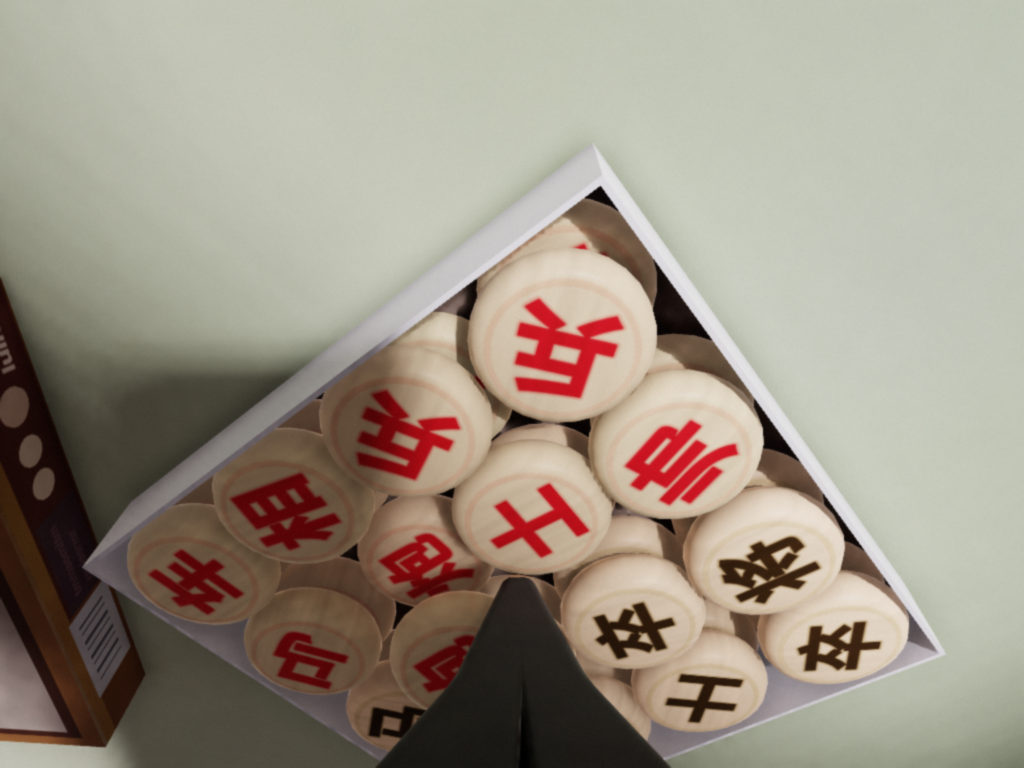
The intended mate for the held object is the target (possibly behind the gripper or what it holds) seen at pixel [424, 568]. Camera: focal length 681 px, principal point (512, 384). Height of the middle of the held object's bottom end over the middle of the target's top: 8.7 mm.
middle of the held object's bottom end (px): (466, 638)
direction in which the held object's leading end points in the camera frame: [0.02, -0.42, 0.91]
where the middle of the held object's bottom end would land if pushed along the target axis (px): (470, 601)
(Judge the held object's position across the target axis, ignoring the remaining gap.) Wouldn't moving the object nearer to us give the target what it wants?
Yes
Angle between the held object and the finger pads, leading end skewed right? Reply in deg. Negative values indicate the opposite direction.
+1
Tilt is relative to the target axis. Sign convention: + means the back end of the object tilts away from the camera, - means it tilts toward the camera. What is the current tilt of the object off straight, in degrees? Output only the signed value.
-7
